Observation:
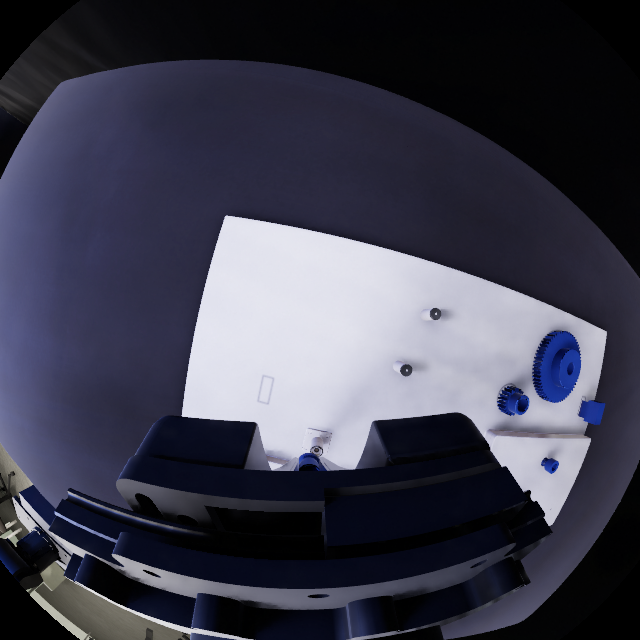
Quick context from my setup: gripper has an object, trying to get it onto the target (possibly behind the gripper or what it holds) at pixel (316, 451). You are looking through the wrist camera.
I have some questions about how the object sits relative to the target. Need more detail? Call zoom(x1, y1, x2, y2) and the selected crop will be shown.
zoom(250, 410, 350, 510)
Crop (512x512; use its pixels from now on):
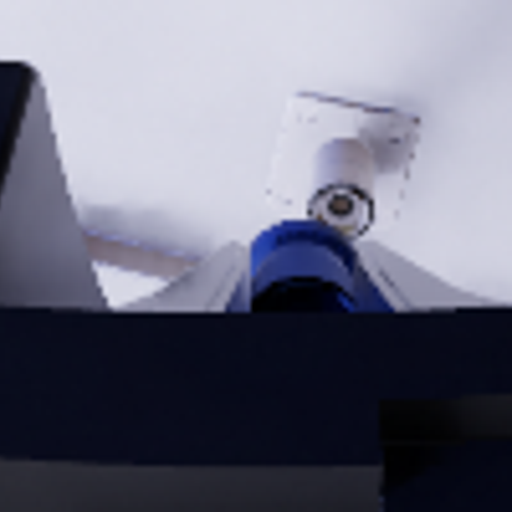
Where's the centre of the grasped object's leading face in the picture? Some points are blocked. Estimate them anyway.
[301, 268]
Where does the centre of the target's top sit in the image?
[341, 213]
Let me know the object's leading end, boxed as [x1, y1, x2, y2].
[241, 216, 360, 318]
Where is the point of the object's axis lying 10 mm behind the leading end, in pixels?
[302, 307]
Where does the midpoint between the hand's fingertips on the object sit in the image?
[295, 271]
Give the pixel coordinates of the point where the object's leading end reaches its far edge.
[298, 318]
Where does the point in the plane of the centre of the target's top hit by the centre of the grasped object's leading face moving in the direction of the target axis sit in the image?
[305, 224]
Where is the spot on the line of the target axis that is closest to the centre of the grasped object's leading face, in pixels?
[339, 256]
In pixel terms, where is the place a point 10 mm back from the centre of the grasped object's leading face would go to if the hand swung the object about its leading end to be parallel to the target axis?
[297, 309]
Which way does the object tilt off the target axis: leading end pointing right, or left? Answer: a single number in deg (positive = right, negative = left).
-3.3
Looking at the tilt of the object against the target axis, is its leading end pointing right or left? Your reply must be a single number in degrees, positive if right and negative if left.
-3.3
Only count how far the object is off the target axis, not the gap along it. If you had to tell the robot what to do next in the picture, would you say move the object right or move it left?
I'd say move it right.
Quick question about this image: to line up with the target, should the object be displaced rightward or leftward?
It should be displaced rightward.
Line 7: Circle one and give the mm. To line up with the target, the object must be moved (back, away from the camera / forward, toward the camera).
Forward, toward the camera, 1.9 mm
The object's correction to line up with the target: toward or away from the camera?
Toward
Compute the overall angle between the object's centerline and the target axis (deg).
3.7°
